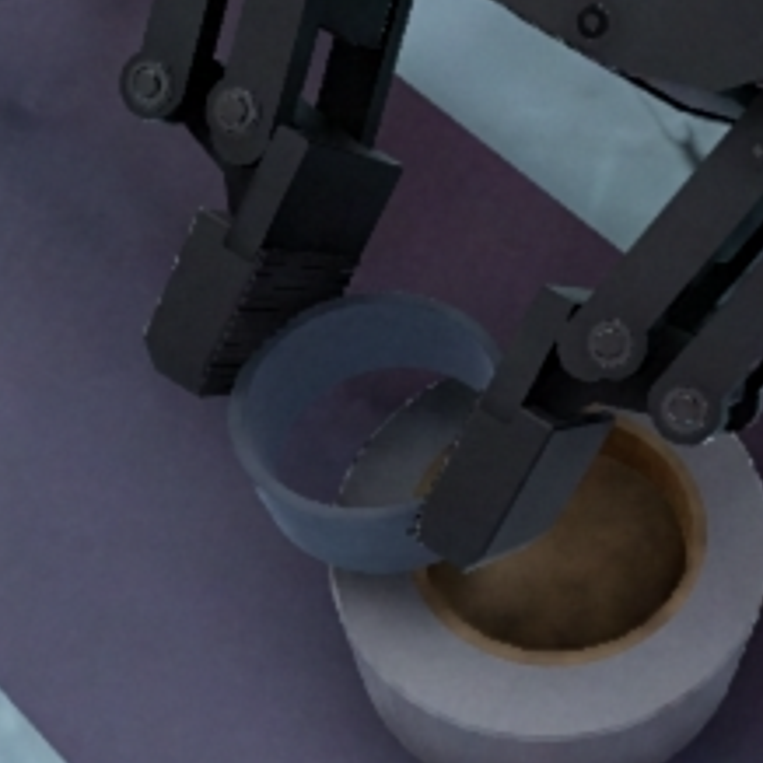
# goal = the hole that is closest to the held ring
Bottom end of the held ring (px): (395, 459)
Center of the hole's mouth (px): (561, 526)
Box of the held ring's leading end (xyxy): [262, 356, 521, 573]
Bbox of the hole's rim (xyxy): [421, 415, 693, 652]
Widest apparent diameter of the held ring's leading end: 261 px
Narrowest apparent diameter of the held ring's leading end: 213 px
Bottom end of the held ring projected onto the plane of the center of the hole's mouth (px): (398, 471)
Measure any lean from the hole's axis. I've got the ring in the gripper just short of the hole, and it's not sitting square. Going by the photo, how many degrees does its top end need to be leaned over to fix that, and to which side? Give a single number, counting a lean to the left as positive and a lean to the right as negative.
-3°
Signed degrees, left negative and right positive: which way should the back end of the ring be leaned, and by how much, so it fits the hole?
+3°
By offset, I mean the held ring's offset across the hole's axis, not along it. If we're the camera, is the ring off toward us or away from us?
away from us
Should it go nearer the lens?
Yes
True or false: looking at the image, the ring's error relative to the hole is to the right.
False
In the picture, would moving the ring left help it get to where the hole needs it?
No
